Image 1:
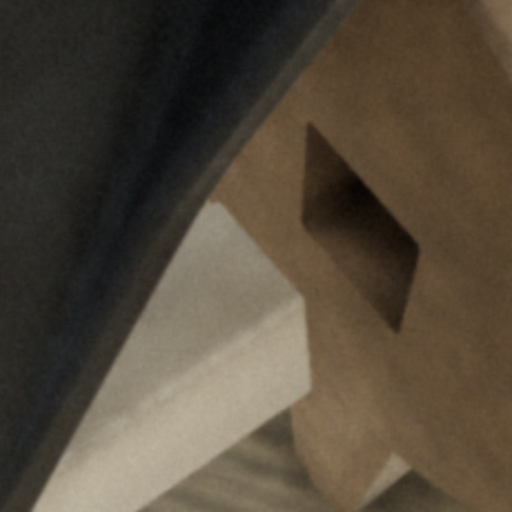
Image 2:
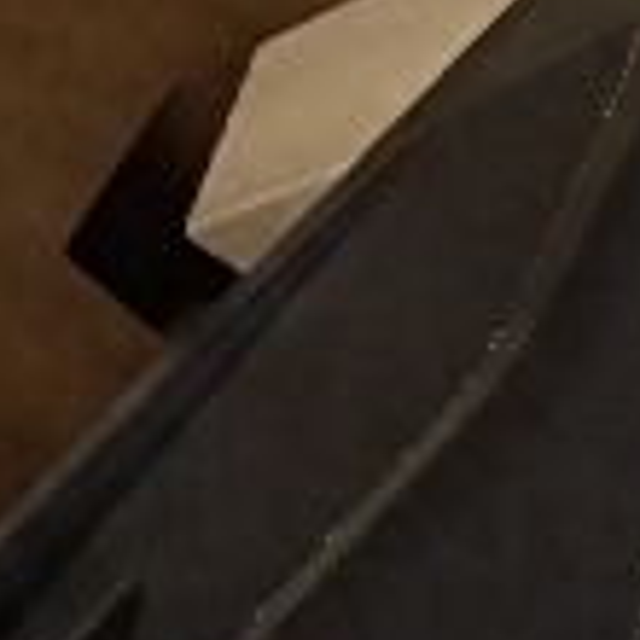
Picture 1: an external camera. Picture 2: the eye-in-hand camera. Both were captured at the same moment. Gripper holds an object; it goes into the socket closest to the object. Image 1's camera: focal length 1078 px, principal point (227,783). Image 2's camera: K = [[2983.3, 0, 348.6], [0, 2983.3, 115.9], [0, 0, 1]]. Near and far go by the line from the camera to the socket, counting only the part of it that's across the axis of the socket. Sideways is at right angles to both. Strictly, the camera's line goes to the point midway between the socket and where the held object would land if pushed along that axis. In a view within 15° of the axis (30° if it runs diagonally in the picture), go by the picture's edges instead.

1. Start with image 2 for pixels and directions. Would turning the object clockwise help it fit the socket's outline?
Yes.
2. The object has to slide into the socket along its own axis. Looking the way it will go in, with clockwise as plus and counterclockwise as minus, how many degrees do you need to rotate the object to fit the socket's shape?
+11°
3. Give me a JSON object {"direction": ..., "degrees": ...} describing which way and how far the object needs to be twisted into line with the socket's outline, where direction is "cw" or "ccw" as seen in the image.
{"direction": "cw", "degrees": 11}
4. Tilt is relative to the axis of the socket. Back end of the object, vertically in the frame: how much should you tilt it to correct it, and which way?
4°, up
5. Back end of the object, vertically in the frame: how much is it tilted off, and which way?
4°, down
